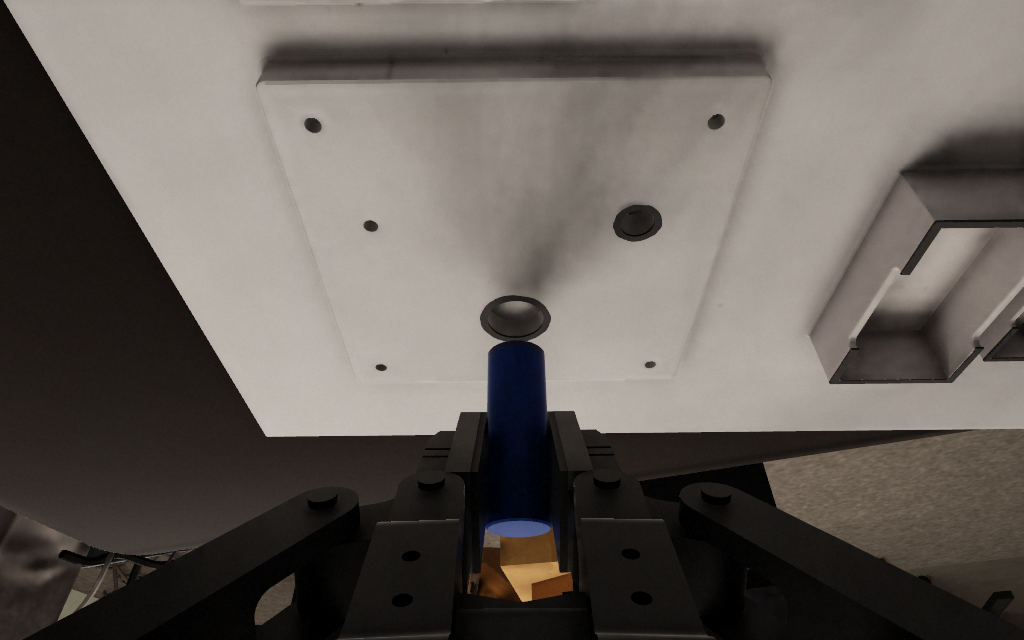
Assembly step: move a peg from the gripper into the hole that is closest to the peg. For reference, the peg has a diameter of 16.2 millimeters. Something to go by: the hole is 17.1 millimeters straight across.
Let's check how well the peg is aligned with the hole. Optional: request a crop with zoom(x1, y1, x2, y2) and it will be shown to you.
zoom(310, 260, 690, 640)
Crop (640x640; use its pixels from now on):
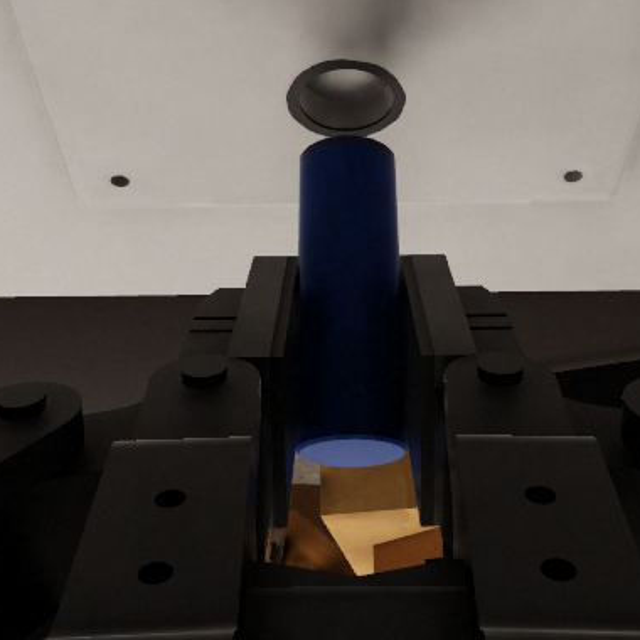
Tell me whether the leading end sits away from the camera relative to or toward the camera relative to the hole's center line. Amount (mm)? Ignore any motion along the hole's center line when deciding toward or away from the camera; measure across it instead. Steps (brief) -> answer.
Leading end at (347, 158), hole at (346, 101)
Gap along the axis ≈ 15.6 mm
Pushed straight in, it lands at (346, 89)
Its miss has a component of 11.3 px toward the camera
Scale that way ≈ 3.67 px/mm
Offset = 11.3 / 3.67 = 3.1 mm
Final answer: Toward, 3.1 mm
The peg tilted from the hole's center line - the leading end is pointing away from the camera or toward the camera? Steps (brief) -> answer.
Leading end at (347, 158)
30 mm back along its center line: (349, 327)
If it were straight, that would be at (349, 315)
The difference has a component of 13.3 px away from the camera
At about 3.27 px/mm, that's 13.3 / 3.27 = 4.1 mm
Its back end leans asin(4.1 / 30) = 8° that way, so its leading end points toward the camera
Final answer: Toward
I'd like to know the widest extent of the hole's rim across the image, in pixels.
95 px
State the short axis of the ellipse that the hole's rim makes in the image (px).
61 px
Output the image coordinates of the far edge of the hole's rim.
(346, 131)
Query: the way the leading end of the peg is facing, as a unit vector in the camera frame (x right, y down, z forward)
[-0.01, -0.83, 0.55]
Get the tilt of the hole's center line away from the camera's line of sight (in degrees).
49°
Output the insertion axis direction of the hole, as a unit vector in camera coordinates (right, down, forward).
[-0.01, -0.75, 0.66]
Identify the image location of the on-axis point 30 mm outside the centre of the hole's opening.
(348, 240)
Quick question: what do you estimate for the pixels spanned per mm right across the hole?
5.5
